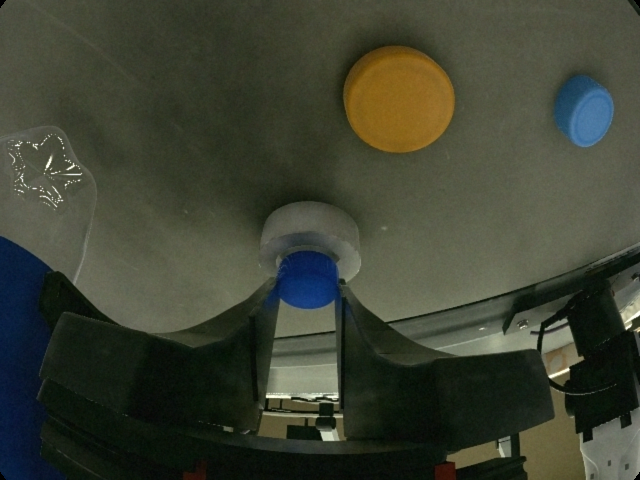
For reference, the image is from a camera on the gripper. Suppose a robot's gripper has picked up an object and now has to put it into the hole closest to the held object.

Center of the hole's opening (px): [308, 265]
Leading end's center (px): [308, 272]
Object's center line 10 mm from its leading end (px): [307, 287]
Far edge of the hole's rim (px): [307, 282]
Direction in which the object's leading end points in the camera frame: [0.02, -0.65, 0.76]
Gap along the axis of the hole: 0.0046 m
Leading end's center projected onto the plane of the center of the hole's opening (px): [308, 265]
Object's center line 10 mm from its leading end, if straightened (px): [307, 289]

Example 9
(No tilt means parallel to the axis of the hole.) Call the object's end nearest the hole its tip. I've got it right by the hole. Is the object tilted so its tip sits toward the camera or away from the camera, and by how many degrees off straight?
Tip away from the camera, 10.3°

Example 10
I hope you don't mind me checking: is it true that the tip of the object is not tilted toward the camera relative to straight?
Yes
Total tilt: 10.3°
